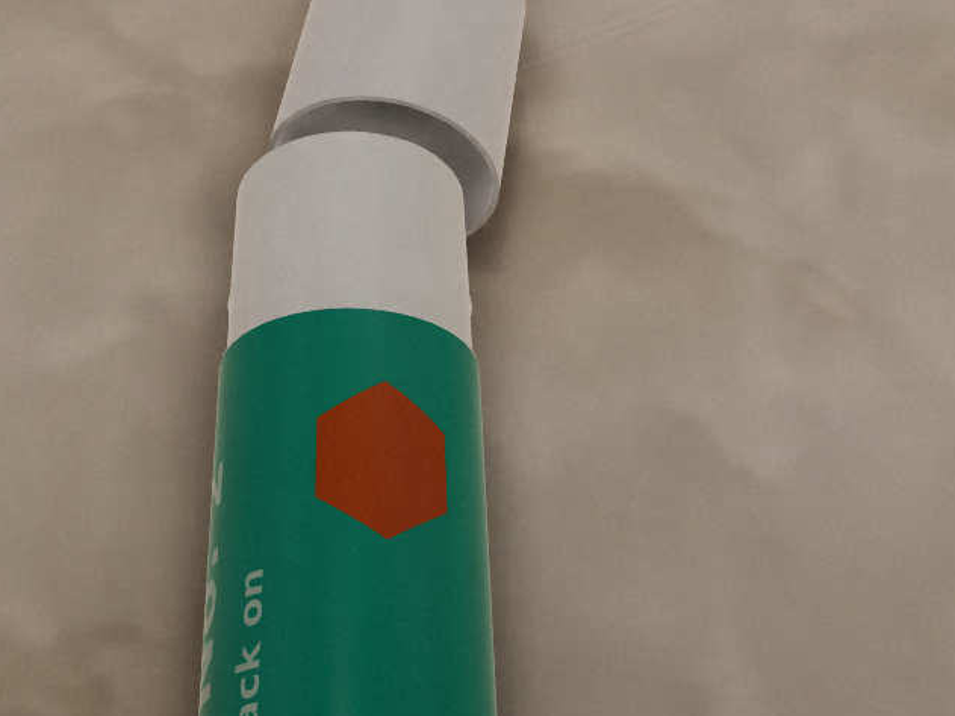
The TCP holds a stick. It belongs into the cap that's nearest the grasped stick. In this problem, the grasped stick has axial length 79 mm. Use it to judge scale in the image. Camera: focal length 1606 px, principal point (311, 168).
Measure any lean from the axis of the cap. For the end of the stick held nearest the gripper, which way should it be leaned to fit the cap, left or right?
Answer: left
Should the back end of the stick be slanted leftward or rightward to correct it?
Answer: It should be slanted leftward.
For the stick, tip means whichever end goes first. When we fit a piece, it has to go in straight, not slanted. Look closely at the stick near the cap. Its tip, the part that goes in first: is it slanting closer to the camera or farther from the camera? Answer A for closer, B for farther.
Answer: A
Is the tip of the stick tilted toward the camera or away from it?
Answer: toward
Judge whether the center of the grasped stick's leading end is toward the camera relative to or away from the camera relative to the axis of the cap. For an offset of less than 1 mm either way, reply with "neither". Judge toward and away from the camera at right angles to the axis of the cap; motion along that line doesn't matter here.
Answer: Toward
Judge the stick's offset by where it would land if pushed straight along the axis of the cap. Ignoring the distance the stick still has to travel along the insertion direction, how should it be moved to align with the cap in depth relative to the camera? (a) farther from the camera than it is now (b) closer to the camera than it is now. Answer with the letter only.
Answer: a
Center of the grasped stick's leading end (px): (350, 198)
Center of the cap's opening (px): (381, 177)
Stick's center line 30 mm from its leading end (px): (348, 558)
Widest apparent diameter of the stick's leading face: 225 px
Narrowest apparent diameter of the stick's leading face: 131 px
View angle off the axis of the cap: 50.5°
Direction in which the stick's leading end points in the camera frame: [0.02, -0.80, 0.60]
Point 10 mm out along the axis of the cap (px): (360, 273)
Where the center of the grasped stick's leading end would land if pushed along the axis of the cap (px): (361, 149)
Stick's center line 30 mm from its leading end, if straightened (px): (270, 538)
